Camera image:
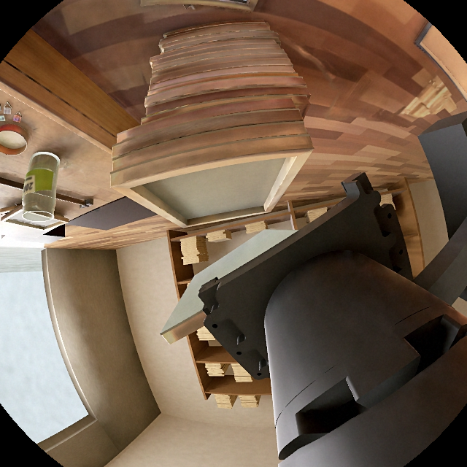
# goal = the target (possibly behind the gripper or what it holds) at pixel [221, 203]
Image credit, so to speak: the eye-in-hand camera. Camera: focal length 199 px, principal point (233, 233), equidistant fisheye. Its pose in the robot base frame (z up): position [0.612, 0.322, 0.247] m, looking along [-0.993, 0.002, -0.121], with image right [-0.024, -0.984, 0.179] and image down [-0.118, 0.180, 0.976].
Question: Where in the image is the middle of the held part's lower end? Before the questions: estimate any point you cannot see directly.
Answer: (231, 262)
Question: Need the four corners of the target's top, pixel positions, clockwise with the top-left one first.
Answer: (109, 187), (316, 147), (271, 212), (182, 228)
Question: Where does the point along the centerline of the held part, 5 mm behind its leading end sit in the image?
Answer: (233, 266)
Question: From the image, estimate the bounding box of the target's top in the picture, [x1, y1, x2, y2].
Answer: [109, 147, 316, 228]
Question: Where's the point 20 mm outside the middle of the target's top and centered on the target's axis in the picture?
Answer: (224, 218)
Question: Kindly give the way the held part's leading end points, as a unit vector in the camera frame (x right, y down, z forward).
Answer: [-0.55, -0.83, -0.05]
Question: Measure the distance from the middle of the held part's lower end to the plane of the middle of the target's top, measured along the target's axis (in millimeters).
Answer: 75 mm
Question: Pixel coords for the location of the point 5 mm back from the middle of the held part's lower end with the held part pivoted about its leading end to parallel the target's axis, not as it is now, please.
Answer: (232, 266)
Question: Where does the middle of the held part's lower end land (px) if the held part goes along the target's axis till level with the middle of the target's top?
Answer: (222, 208)
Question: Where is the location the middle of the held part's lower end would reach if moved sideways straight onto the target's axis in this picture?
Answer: (232, 263)
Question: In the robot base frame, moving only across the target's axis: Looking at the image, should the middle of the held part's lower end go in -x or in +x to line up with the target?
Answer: +x
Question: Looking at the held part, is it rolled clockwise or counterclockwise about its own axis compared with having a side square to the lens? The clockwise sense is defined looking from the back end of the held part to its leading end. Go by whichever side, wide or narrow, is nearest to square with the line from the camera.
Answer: Counterclockwise
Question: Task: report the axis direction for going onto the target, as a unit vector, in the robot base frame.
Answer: [0.00, 0.00, -1.00]
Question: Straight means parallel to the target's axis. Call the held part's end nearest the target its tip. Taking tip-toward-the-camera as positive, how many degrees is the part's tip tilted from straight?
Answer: 9 degrees
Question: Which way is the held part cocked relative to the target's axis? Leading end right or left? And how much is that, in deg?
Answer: Left, 23°
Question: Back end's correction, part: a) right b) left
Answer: b
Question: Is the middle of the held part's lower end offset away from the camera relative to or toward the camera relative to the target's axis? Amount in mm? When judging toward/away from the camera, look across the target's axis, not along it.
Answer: Can't tell exactly from this view: probably between 15 mm away and 34 mm away. I'd look again from closer, or from another side.
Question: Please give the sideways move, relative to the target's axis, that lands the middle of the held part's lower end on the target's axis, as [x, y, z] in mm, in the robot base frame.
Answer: [26.7, -1.5, 0.0]
